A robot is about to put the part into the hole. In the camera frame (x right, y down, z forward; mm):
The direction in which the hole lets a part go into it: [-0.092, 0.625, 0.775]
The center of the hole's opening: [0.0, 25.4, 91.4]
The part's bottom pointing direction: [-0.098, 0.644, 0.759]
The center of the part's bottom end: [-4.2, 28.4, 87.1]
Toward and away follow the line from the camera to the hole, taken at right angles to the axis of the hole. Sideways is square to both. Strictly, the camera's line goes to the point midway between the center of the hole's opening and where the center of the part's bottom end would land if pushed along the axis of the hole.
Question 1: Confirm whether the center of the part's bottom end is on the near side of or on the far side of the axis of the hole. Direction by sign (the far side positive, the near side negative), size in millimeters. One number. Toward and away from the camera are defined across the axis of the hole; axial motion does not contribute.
-6
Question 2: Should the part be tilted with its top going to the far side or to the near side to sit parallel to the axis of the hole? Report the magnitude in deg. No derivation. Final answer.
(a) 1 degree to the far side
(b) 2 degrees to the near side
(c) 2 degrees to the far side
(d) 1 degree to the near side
b
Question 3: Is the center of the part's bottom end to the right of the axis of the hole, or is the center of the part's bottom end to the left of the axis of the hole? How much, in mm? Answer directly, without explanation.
Left, 3 mm
